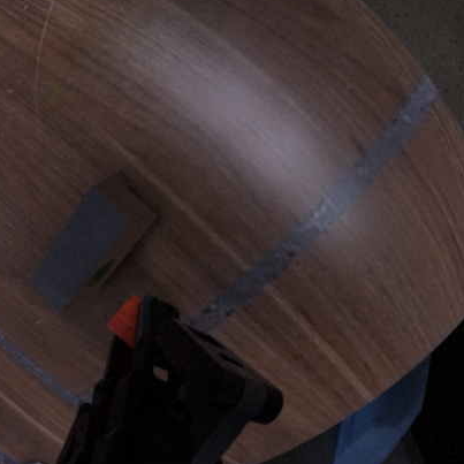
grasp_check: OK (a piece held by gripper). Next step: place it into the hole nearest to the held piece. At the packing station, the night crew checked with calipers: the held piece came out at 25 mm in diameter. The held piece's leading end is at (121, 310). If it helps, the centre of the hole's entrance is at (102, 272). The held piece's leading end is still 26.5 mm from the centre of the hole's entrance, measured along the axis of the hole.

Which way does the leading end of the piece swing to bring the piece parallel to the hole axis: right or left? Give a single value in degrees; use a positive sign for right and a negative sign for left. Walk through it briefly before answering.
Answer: Leading end at (121, 310)
10 mm back along its center line: (133, 321)
If it were straight, that would be at (133, 322)
The difference has a component of 1.1 px right
At about 1.7 px/mm, that's 1.1 / 1.7 = 0.6 mm
Its rear end leans asin(0.6 / 10) = 3° that way, so its leading end points left
Answer: +3
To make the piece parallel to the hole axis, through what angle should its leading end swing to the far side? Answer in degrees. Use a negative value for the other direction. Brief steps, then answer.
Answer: If it were straight, the piece would be seen about 85° from end-on
It's seen about 84° from end-on
Its rear end leans 85 - 84 = 1° to the near side, so its leading end points to the far side
Answer: -1
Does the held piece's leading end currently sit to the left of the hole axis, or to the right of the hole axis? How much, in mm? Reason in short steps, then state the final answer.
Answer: Leading end at (121, 310), hole at (102, 272)
Gap along the axis ≈ 26.5 mm
Pushed straight in, it lands at (90, 279)
Its miss has a component of 13.3 px left
Scale that way ≈ 1.6 px/mm
Offset = 13.3 / 1.6 = 8.3 mm
Answer: left, 8.3 mm
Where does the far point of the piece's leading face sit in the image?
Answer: (122, 311)
